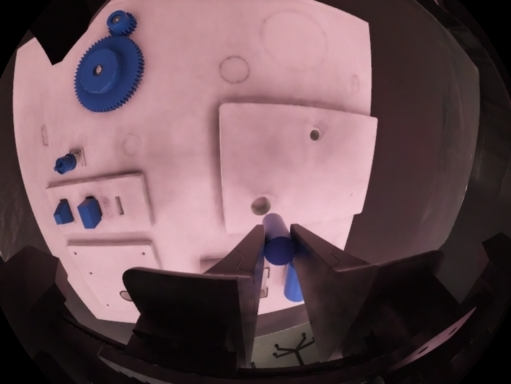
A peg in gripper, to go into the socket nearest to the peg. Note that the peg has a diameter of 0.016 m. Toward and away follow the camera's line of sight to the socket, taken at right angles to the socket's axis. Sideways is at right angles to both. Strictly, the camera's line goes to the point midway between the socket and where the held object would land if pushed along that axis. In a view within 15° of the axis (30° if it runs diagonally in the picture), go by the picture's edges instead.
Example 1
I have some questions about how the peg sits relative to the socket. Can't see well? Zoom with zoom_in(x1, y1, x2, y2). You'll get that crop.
zoom_in(200, 180, 320, 300)
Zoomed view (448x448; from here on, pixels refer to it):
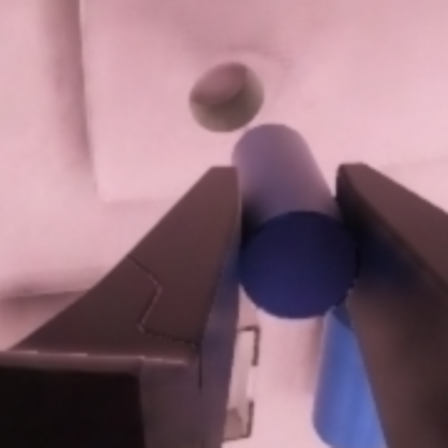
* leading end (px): (271, 162)
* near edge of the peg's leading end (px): (251, 127)
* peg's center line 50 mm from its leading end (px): (300, 268)
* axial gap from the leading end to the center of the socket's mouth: 24.2 mm
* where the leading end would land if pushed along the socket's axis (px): (237, 106)
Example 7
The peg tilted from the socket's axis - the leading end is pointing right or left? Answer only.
right
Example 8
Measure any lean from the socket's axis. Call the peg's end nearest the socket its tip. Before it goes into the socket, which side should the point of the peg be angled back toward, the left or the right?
It should be angled back toward the left.
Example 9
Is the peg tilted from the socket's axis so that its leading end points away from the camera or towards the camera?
away
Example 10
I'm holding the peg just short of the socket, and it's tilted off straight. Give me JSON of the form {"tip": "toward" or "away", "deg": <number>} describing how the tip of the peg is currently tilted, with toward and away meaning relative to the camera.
{"tip": "away", "deg": 21}
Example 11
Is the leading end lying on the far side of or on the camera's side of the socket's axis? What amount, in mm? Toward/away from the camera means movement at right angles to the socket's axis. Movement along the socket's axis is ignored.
far side, 3.1 mm
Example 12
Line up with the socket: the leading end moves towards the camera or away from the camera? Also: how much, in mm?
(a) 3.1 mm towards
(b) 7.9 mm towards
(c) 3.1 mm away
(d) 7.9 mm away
a
